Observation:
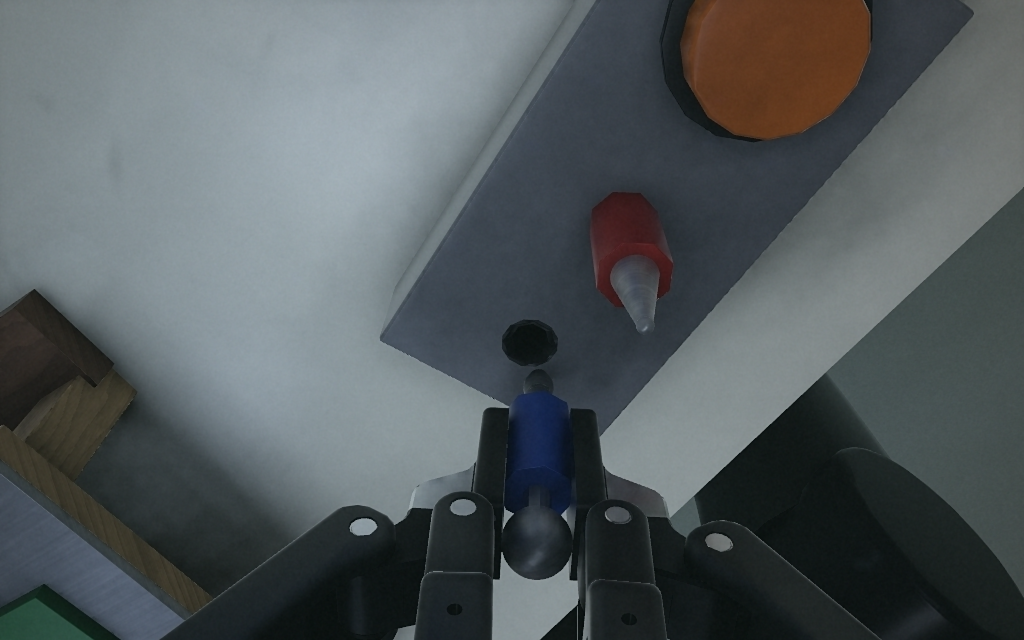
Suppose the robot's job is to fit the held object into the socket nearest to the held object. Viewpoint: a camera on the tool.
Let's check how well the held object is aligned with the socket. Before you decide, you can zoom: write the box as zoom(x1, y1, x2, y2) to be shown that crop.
zoom(450, 320, 600, 470)
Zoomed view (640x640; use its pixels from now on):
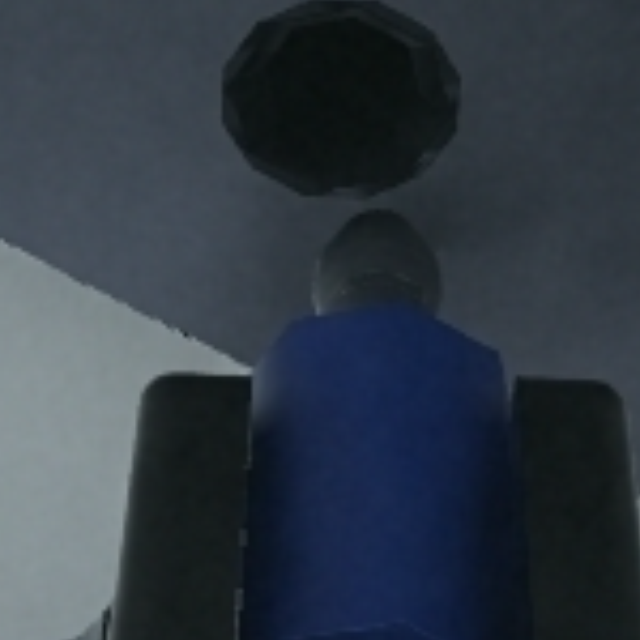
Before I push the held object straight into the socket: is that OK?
Not yet. Move the held object 2 mm left and 8 mm to the near side. Then push it straight in.
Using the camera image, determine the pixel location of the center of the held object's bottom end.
[378, 239]
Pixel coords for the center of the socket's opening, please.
[340, 99]
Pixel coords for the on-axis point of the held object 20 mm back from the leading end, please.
[376, 435]
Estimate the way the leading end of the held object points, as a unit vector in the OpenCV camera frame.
[0.03, -0.52, 0.86]
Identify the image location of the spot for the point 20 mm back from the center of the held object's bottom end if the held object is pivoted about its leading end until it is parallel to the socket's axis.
[378, 437]
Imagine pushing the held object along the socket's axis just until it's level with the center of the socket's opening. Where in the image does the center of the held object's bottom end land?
[378, 210]
